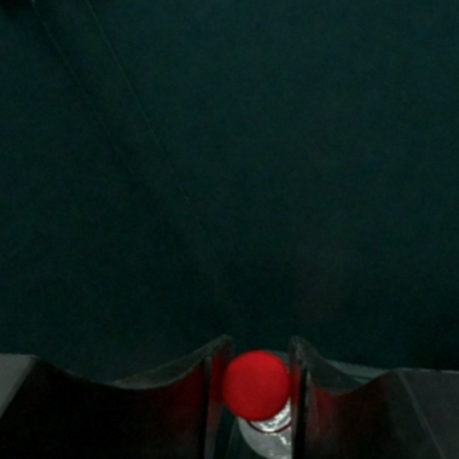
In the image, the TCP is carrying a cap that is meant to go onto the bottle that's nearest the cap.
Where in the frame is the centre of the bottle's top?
(266, 399)

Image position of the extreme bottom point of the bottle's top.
(265, 426)

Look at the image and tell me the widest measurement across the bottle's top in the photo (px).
52 px

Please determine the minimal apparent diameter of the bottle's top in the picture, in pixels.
49 px

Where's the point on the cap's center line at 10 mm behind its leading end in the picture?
(256, 385)

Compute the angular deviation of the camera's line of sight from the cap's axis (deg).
8 degrees

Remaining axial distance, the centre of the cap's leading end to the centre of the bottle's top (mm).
Hard to tell when looking along the axis: about 0 to 15 mm. A side view would help.

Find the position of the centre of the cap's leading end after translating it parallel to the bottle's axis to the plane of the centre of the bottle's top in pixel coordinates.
(259, 389)

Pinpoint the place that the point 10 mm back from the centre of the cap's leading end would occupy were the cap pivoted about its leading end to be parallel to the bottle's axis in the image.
(254, 384)

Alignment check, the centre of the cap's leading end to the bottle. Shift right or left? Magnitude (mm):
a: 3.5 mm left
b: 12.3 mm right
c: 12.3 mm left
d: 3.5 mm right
d

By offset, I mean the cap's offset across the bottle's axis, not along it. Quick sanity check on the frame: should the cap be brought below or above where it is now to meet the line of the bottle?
Below

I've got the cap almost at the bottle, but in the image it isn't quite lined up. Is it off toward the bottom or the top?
top
